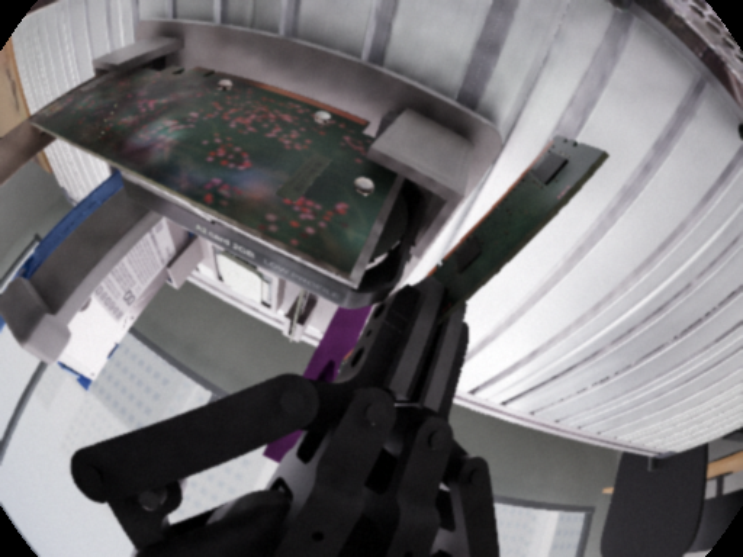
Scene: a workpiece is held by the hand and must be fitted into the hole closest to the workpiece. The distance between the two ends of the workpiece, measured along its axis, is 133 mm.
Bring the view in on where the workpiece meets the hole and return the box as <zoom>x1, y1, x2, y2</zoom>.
<zoom>270, 220, 520, 470</zoom>
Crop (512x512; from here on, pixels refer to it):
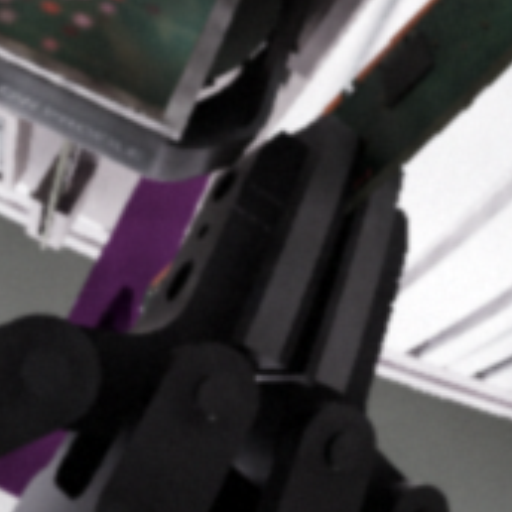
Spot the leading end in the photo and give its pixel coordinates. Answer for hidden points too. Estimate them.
(135, 336)
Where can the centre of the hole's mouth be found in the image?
(104, 342)
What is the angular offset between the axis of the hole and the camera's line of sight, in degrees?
15
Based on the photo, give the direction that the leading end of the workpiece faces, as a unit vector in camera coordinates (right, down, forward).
[-0.55, 0.65, 0.53]
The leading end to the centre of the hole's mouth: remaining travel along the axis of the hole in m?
Hard to tell when looking along the axis: about 0.016 to 0.033 m. A side view would settle it.
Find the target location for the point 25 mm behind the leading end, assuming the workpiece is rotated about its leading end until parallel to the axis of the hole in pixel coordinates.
(162, 309)
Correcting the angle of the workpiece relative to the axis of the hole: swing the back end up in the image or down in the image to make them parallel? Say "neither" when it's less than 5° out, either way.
Down
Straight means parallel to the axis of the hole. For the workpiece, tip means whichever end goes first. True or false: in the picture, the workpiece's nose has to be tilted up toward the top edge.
True
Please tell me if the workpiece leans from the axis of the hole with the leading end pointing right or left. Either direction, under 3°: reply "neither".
Left
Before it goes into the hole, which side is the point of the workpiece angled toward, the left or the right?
It's angled toward the left.
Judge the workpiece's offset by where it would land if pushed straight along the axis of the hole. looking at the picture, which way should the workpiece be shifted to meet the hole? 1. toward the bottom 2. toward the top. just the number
2
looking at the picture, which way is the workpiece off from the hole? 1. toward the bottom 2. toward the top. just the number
1
